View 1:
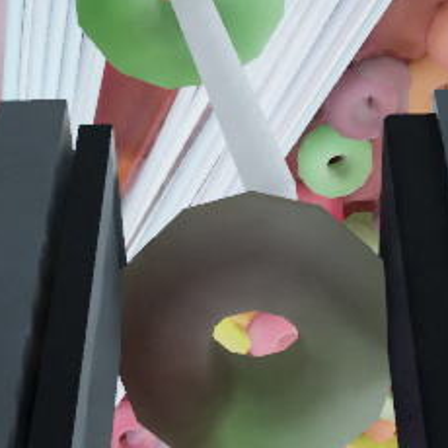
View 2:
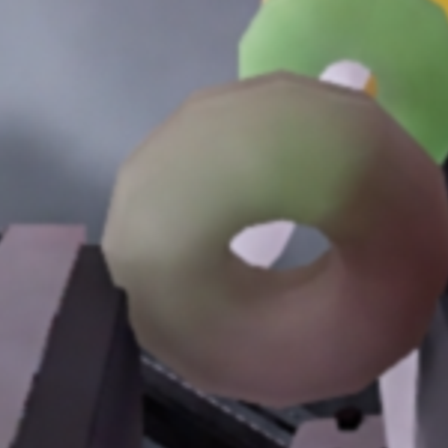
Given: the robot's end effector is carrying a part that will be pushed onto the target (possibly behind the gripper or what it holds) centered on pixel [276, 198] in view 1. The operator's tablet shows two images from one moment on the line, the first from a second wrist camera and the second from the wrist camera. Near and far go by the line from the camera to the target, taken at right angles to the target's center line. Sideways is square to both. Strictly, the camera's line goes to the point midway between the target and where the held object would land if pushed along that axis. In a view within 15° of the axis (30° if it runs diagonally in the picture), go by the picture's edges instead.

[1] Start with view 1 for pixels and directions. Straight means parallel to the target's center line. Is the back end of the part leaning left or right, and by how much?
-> Left, 10°
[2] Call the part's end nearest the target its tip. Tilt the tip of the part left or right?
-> Left
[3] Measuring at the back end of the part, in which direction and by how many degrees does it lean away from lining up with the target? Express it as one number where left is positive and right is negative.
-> +10°
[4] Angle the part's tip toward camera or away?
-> toward
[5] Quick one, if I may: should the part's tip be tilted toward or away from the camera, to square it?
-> Toward
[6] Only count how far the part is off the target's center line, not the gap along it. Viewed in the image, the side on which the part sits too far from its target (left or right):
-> Left
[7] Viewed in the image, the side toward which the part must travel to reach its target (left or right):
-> Right
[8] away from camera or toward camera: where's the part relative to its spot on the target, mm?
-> away from camera, 3.6 mm
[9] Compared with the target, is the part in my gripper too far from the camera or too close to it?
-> It's too far from the camera.
